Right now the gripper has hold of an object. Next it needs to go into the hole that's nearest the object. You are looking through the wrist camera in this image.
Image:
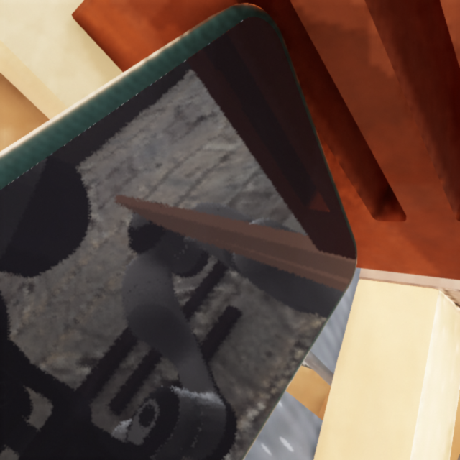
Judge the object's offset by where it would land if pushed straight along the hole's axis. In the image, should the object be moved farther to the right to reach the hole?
Yes

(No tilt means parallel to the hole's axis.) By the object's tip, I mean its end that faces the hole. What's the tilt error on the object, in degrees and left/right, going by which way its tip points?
11° right

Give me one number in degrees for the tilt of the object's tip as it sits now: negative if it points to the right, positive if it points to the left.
-11°

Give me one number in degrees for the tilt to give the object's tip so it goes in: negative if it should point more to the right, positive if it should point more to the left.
+11°

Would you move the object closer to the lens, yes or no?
Yes

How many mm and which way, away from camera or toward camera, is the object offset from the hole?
4.6 mm away from the camera.

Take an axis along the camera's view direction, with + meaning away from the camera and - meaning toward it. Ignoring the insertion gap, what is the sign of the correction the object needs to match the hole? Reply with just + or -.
-

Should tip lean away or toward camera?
toward

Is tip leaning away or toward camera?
away

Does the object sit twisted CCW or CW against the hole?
It sits twisted 3° CW.

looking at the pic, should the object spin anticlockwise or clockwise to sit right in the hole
anticlockwise
